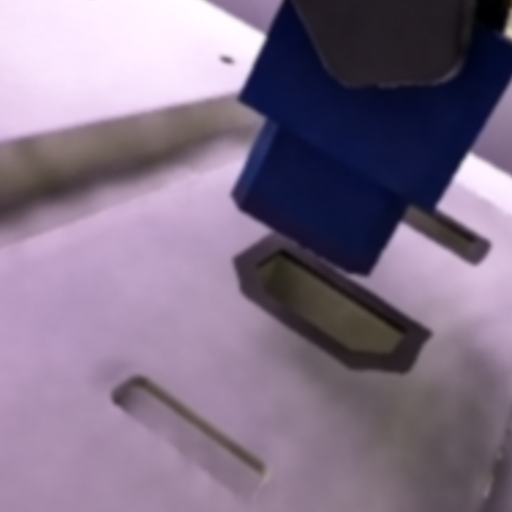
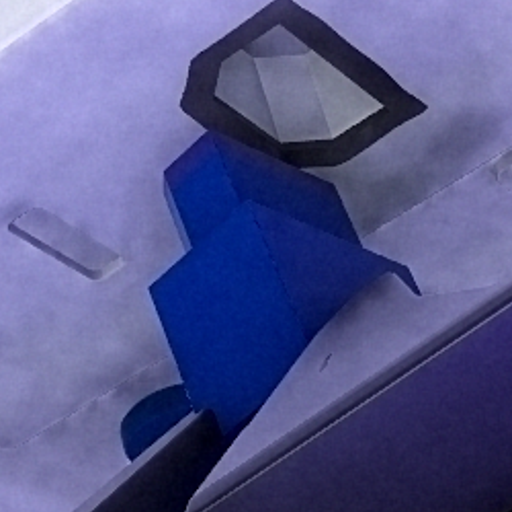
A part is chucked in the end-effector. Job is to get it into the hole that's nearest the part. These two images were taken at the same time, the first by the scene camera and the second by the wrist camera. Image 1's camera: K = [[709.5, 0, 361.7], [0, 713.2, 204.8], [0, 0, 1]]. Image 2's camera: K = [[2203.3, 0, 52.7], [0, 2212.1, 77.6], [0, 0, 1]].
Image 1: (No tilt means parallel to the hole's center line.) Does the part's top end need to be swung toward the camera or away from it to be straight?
The top end needs to be swung toward the camera.
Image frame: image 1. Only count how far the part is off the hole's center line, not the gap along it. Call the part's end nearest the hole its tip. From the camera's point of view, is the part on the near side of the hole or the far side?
The near side.
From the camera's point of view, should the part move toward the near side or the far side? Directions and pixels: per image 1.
Toward the far side.
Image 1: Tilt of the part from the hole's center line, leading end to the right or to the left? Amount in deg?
3° left
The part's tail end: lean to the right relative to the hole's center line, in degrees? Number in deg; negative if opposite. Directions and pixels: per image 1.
3
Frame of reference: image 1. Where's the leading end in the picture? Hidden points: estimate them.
(304, 230)
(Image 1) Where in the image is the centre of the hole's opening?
(328, 304)
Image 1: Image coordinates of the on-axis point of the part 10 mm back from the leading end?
(347, 148)
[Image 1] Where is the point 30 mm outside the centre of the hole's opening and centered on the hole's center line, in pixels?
(445, 68)
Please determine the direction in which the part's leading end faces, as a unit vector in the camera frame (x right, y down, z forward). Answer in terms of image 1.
[-0.46, 0.83, 0.33]
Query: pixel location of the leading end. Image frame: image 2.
(242, 185)
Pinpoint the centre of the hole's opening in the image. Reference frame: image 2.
(294, 97)
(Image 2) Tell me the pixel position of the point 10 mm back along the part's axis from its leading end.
(279, 273)
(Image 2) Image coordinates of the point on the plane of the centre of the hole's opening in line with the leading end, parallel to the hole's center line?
(218, 105)
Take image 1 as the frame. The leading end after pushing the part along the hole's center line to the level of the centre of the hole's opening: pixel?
(273, 298)
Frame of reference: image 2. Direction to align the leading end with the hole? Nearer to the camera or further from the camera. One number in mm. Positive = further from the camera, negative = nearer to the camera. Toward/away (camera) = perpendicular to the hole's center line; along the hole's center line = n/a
2.1
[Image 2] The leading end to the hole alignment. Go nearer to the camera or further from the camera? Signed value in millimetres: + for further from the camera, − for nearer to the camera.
2.1
